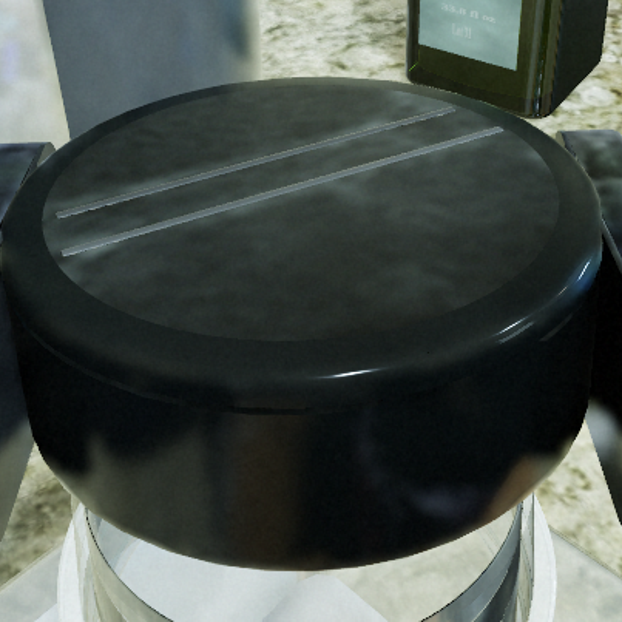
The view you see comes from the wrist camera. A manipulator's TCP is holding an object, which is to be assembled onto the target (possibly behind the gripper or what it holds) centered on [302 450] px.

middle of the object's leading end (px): (308, 357)
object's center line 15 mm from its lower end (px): (302, 228)
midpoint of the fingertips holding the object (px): (306, 196)
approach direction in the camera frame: [0.02, 0.85, 0.53]
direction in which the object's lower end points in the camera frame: [0.03, 0.90, 0.44]
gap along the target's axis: 13.1 mm
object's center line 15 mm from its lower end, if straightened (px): (304, 238)
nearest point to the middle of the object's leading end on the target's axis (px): (298, 359)
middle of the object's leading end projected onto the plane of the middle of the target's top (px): (311, 449)
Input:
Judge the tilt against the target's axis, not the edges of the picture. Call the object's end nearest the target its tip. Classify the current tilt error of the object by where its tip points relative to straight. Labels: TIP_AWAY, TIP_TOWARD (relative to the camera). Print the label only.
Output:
TIP_TOWARD
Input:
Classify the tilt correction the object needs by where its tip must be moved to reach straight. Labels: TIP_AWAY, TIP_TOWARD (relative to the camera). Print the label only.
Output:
TIP_AWAY
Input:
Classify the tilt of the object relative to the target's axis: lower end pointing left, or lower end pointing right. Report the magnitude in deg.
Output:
0°
